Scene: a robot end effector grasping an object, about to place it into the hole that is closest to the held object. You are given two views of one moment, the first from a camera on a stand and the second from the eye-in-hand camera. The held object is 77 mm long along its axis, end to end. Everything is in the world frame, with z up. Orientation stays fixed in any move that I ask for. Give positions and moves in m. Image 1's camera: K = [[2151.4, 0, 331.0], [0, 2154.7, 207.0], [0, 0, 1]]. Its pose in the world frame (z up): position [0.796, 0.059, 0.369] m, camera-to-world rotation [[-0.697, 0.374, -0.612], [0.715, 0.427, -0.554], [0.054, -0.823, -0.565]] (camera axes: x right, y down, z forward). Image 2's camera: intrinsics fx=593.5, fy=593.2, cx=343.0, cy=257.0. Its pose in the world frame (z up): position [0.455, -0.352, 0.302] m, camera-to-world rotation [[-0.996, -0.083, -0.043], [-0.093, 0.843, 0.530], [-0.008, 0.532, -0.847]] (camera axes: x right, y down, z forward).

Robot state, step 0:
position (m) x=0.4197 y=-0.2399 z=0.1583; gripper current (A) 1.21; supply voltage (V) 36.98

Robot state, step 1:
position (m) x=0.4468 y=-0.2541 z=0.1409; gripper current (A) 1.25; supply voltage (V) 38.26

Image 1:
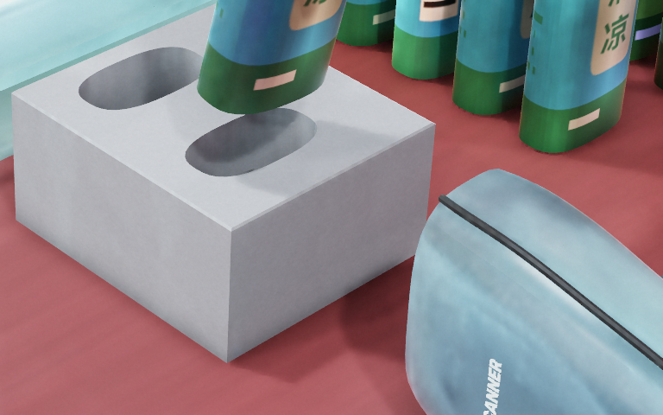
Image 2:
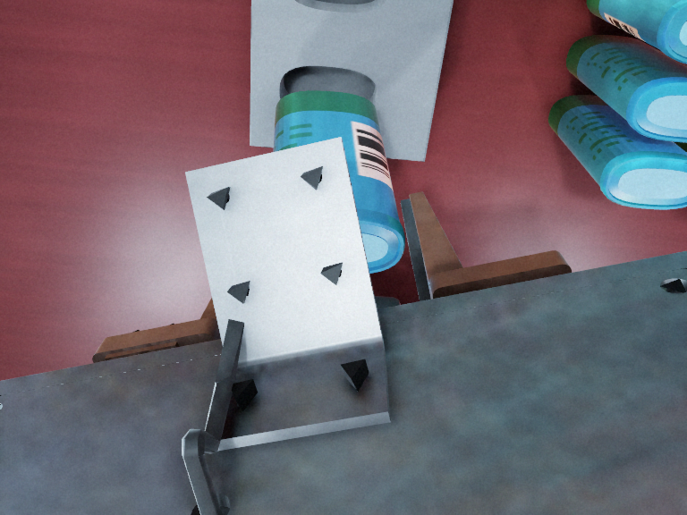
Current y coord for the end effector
-0.2541
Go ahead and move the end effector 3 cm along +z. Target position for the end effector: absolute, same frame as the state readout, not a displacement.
x=0.4468 y=-0.2541 z=0.1709
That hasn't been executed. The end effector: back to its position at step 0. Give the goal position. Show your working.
Now at x=0.4468 y=-0.2541 z=0.1409
Move by x=-0.0271 y=0.0142 z=0.0174
x: 0.4468 - 0.0271 = 0.4197
y: -0.2541 + 0.0142 = -0.2399
z: 0.1409 + 0.0174 = 0.1583
Answer: x=0.4197 y=-0.2399 z=0.1583
